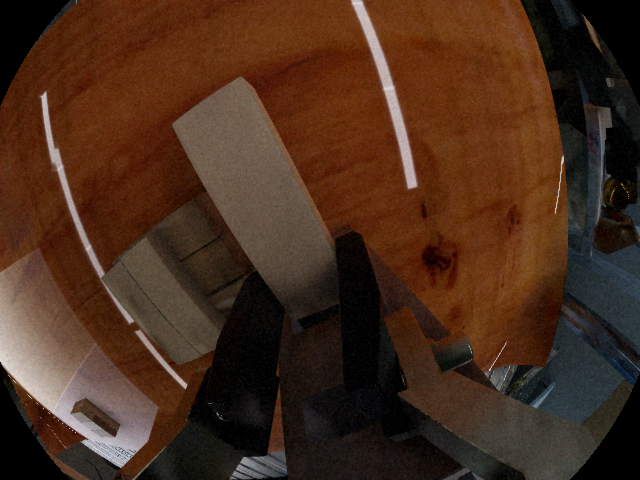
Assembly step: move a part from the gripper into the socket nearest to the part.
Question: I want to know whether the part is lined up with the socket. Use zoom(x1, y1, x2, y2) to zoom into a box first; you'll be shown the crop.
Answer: zoom(110, 80, 440, 410)
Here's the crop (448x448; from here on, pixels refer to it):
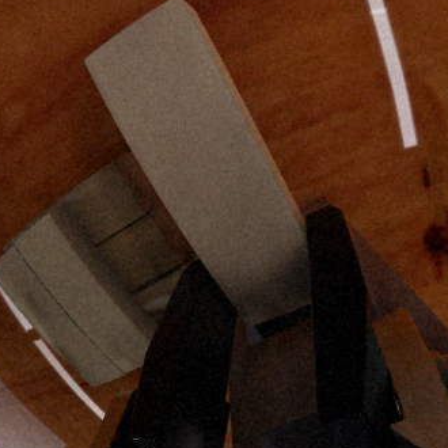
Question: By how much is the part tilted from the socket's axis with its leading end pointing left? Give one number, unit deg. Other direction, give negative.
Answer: -1
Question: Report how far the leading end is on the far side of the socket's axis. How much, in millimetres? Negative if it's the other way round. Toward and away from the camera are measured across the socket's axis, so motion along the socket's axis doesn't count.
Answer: -6.1
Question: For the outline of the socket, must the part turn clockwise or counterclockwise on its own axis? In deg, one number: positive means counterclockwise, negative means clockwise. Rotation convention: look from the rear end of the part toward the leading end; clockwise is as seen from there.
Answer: 8
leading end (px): (289, 295)
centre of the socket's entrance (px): (283, 311)
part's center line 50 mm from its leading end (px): (190, 125)
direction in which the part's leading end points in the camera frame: [0.43, 0.82, 0.38]
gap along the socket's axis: 8.3 mm
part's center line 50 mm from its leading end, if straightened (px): (193, 124)
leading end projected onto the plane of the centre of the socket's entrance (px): (301, 315)
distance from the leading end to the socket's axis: 7.2 mm
